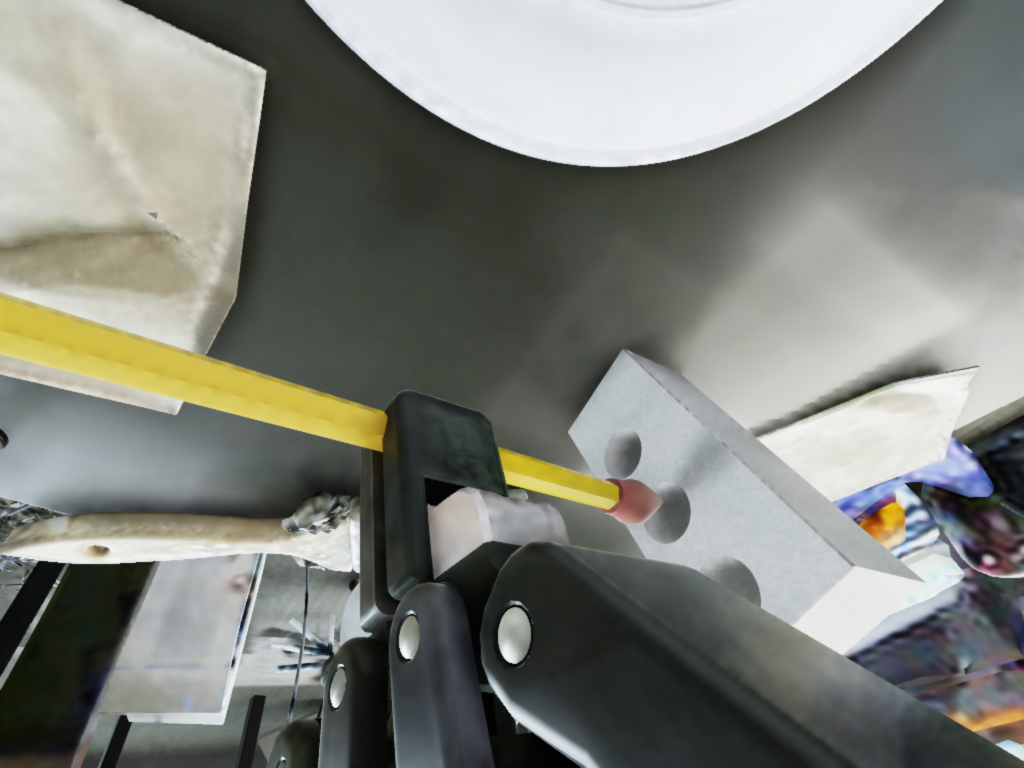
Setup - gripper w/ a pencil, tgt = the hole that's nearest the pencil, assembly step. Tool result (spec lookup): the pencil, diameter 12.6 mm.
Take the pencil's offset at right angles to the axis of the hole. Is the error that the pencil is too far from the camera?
Yes
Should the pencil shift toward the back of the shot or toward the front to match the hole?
Toward the front
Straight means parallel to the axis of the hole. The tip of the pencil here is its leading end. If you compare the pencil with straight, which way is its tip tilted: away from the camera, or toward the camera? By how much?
Away from the camera, 8.6 degrees
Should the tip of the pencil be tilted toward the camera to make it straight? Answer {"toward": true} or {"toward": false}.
{"toward": true}
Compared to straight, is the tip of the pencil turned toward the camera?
No
